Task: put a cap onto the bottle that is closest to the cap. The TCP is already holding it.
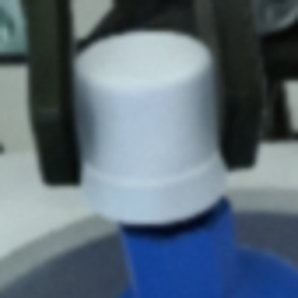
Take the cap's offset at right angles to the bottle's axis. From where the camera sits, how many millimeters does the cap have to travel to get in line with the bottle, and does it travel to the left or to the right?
2 mm, to the right

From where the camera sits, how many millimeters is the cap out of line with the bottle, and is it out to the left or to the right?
2 mm, to the left

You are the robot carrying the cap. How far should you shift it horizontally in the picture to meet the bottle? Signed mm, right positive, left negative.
+2 mm

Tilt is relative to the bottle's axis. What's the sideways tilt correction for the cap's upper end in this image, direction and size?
Left, 4°
